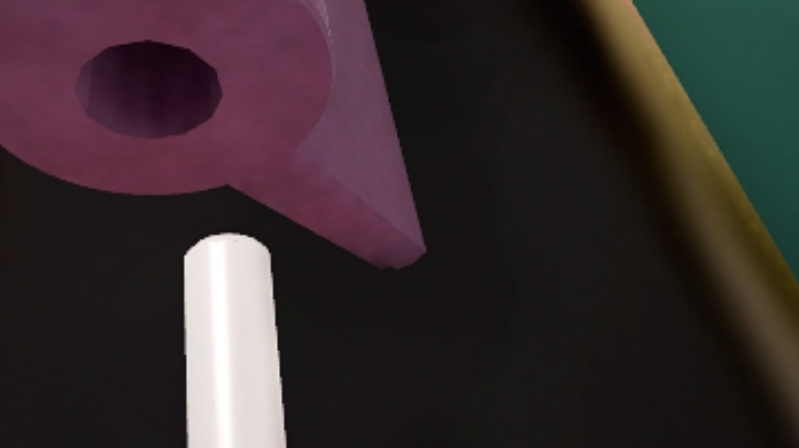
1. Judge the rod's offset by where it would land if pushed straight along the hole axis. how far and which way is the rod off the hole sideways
4.4 mm right

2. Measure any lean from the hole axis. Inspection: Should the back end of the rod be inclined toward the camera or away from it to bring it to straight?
The back end should be inclined 9° toward the camera.

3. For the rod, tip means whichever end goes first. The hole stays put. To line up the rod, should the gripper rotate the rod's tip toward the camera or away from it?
Rotate the tip 9° away from the camera.

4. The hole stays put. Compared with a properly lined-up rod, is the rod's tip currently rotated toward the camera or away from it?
The tip is rotated 9° toward the camera.

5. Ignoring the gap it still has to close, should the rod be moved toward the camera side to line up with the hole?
Yes
